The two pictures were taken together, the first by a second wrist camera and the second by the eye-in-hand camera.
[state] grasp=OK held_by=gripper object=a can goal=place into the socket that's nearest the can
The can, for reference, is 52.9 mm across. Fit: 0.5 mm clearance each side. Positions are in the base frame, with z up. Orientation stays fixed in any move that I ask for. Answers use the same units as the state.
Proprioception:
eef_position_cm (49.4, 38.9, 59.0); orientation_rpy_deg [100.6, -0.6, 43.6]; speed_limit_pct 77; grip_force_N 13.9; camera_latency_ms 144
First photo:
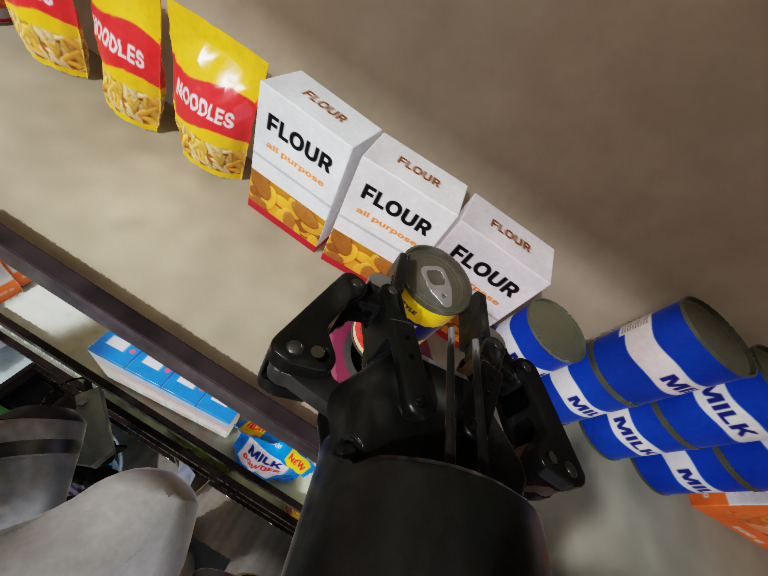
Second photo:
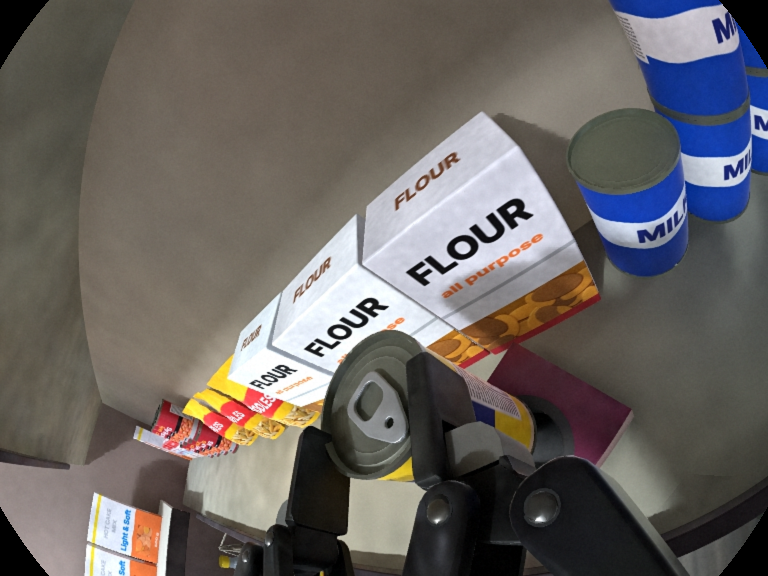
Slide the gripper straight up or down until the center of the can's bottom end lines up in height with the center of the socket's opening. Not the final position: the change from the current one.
(0.0, 0.0, -0.7)
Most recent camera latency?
144 ms
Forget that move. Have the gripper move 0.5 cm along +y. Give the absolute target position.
(49.4, 39.4, 59.0)
